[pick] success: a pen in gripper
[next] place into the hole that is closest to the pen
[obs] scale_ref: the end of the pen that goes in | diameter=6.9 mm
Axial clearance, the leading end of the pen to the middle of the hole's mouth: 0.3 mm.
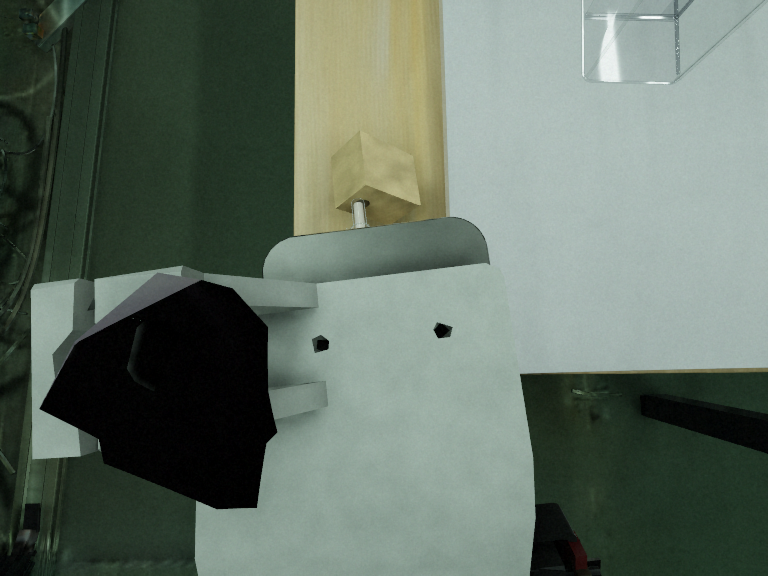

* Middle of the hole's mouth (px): (362, 203)
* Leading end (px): (357, 201)
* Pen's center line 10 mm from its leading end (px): (359, 217)
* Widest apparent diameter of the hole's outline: 16 px
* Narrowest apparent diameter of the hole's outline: 8 px
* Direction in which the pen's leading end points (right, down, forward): [-0.11, -0.90, 0.41]
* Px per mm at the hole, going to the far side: 1.0
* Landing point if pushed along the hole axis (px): (357, 200)
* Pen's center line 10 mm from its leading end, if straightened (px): (359, 218)
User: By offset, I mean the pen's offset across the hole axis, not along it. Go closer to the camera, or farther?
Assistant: Farther.
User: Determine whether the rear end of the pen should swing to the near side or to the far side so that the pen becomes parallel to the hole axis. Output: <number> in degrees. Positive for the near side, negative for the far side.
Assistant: -4
